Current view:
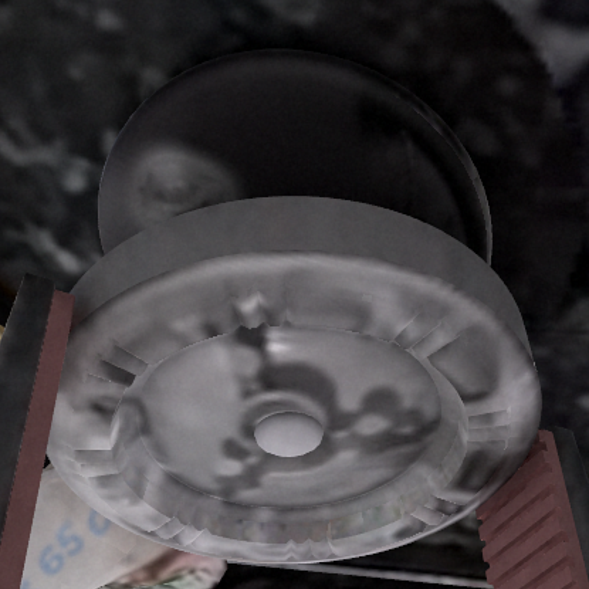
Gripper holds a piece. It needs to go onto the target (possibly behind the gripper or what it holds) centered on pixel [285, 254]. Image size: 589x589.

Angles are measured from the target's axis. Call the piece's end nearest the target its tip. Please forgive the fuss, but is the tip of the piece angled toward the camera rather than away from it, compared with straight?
Yes
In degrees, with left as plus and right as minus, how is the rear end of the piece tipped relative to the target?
-13°
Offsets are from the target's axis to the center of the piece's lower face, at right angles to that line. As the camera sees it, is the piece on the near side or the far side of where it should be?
the far side
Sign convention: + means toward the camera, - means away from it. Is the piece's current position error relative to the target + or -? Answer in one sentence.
The error is -.
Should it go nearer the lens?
Yes
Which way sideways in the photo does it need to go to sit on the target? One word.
left
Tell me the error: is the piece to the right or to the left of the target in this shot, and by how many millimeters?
To the right, 6 millimeters
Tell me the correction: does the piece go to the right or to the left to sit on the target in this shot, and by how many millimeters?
To the left, 6 millimeters
